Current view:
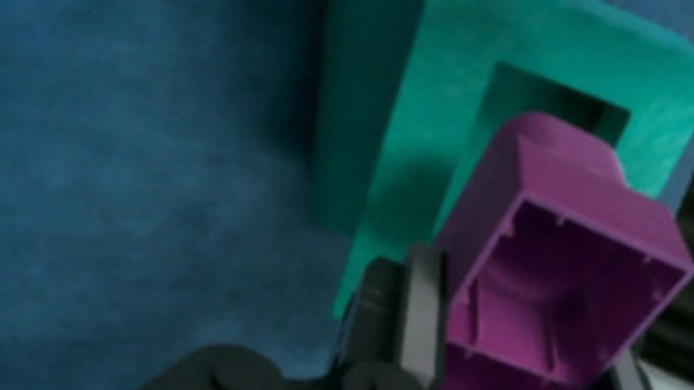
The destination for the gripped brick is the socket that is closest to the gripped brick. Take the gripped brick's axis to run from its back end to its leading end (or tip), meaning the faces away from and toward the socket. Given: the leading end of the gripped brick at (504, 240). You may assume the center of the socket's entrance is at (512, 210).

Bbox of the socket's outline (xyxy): [409, 59, 633, 329]
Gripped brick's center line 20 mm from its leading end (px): (507, 298)
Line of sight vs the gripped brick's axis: 34.5°
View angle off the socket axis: 24.4°
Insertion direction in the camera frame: [0.02, -0.52, 0.85]
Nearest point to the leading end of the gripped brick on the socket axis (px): (516, 247)
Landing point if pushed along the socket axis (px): (501, 204)

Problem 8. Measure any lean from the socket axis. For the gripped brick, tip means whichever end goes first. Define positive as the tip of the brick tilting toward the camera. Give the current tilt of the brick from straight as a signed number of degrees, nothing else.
7.4

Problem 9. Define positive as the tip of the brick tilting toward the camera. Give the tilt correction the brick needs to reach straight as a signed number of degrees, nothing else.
-7.4

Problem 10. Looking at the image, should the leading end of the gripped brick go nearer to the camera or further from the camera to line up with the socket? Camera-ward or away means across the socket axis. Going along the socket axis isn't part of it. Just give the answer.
Further

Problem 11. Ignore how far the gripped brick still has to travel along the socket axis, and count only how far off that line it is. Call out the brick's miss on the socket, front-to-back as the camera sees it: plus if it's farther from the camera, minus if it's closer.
-1.9 mm

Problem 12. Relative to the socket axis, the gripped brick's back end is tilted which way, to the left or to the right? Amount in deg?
0.8° left

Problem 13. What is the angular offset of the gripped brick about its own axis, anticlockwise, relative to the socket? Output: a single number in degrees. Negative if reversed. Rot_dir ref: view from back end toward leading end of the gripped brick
-6.4

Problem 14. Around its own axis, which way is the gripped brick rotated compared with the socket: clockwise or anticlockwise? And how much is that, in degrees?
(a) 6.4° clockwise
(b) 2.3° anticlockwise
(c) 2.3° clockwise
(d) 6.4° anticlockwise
a
